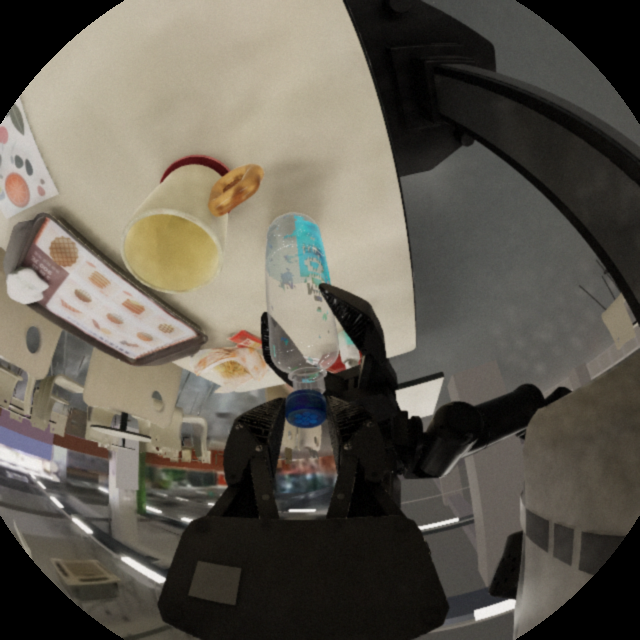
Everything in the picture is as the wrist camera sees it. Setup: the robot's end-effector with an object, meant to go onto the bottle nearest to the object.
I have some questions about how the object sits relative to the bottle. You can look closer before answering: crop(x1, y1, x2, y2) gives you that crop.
crop(250, 350, 350, 450)
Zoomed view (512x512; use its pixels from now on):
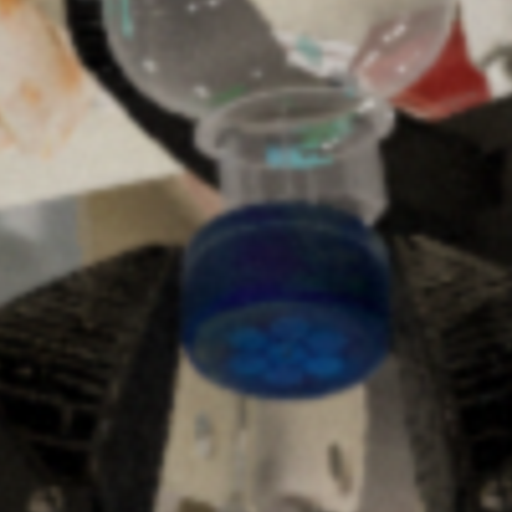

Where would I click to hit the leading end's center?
(286, 263)

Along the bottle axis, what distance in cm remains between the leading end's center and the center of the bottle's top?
0.78 cm

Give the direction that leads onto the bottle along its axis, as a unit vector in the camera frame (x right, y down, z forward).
[-0.13, -0.83, 0.54]

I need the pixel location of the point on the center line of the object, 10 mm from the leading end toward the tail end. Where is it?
(286, 316)

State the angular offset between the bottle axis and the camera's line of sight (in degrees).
73°

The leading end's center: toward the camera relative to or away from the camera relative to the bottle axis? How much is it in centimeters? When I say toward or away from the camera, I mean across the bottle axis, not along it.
Unclear from this view: somewhere between 0.60 cm toward and 0.60 cm away. I'd look again from closer, or from another side.

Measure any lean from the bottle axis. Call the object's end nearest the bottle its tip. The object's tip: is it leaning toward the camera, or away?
away

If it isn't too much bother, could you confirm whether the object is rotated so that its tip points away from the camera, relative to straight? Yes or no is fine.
Yes

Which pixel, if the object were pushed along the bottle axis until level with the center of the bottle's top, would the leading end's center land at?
(280, 214)

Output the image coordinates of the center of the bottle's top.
(305, 218)

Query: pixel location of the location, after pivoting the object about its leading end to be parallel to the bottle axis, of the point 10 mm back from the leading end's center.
(293, 326)

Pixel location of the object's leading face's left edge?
(184, 266)
